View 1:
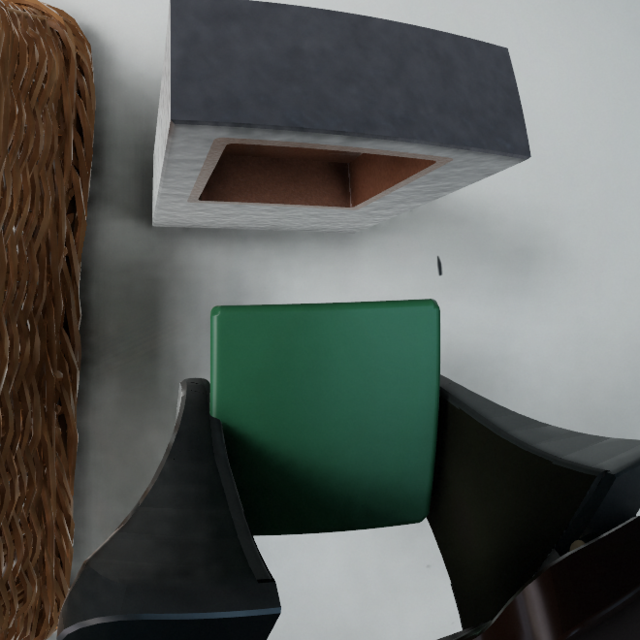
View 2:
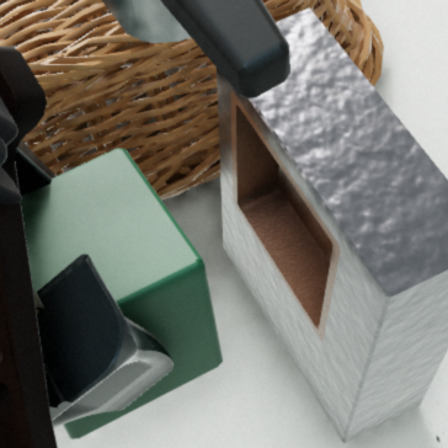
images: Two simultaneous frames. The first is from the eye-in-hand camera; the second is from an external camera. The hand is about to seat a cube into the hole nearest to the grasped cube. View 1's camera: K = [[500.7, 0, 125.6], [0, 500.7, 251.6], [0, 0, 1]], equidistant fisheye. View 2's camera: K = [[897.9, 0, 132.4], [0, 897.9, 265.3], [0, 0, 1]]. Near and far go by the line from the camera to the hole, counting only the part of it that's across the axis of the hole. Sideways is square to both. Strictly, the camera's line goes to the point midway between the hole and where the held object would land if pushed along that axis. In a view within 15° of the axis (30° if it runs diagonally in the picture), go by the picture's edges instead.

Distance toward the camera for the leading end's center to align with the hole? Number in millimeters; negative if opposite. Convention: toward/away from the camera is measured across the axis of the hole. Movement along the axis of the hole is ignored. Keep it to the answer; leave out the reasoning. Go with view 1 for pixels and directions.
-5
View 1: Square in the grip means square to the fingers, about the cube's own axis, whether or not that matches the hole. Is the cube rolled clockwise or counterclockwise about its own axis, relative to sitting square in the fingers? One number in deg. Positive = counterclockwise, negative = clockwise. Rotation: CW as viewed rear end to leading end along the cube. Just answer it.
+10
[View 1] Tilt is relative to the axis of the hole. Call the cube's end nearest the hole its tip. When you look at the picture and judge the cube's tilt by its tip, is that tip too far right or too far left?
The tip is too far left.
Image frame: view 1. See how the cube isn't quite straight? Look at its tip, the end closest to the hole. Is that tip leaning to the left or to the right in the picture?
Left
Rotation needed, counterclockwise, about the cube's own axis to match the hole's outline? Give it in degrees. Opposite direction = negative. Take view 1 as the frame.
-9
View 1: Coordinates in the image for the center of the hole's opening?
[304, 182]
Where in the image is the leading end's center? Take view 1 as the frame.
[309, 305]
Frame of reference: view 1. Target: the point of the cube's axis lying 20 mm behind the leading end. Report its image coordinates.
[309, 385]
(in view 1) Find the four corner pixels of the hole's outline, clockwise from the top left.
[227, 143], [438, 161], [352, 207], [197, 200]
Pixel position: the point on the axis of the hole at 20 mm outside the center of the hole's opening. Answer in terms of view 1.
[307, 256]
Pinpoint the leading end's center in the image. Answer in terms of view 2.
[175, 256]
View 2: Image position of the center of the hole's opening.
[278, 221]
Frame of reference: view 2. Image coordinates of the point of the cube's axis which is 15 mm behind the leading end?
[128, 279]
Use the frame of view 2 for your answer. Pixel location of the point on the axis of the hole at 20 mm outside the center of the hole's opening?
[217, 249]
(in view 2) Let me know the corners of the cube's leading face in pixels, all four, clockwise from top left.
[122, 142], [206, 261], [225, 365], [151, 251]
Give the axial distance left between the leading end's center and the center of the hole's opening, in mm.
33 mm
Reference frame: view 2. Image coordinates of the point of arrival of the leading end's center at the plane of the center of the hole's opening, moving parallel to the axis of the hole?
[277, 209]
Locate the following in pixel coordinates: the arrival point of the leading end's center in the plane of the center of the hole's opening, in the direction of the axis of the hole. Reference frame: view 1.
[306, 176]
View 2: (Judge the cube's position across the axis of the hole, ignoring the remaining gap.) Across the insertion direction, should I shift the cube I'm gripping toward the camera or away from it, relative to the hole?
I should shift it away from the camera.
